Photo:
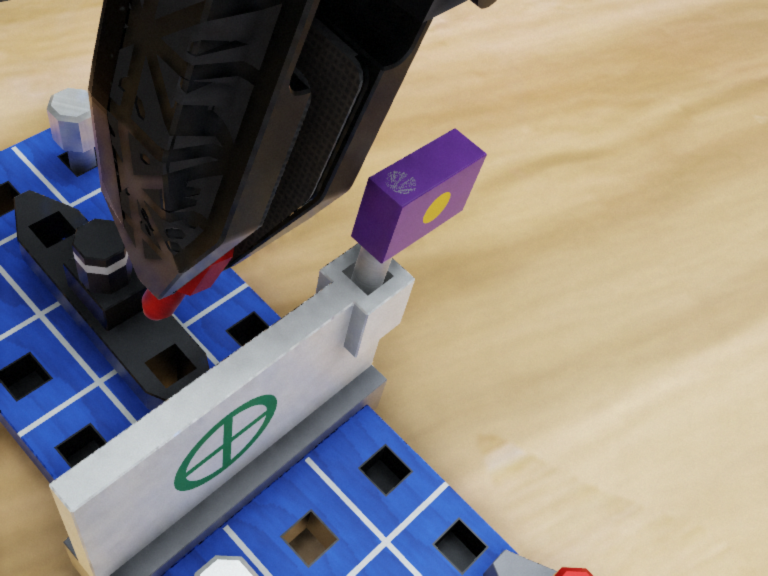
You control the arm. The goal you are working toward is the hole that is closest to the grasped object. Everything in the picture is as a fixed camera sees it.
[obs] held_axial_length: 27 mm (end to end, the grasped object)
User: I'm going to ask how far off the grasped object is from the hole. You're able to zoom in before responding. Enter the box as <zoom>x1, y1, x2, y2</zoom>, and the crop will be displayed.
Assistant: <zoom>90, 270, 240, 420</zoom>
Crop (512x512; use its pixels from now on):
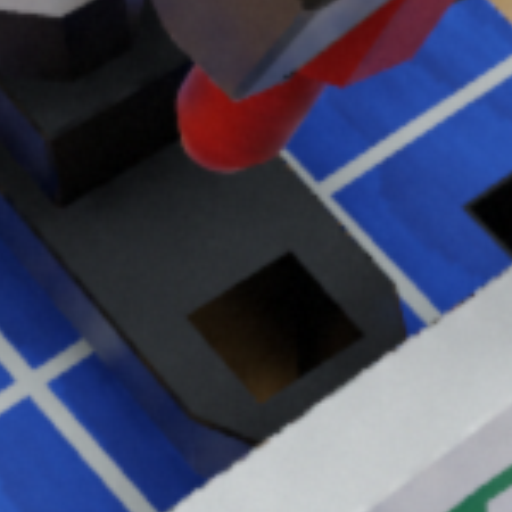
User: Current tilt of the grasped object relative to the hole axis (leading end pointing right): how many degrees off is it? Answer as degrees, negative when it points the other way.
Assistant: -21
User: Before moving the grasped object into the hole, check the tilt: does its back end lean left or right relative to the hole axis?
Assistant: right
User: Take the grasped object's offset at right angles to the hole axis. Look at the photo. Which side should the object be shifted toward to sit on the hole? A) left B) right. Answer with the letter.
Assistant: B
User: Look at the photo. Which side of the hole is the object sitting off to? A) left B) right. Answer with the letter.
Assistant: A
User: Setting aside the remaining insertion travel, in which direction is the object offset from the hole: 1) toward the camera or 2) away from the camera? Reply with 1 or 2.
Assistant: 2
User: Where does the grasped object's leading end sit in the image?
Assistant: (216, 141)
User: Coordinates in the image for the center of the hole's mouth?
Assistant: (275, 326)
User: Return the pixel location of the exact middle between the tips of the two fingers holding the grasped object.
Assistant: (333, 14)
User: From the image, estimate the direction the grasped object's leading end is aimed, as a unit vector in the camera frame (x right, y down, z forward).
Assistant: [-0.51, 0.51, 0.69]
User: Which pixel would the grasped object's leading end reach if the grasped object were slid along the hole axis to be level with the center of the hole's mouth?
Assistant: (233, 321)
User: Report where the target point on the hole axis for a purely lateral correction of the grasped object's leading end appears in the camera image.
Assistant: (262, 146)
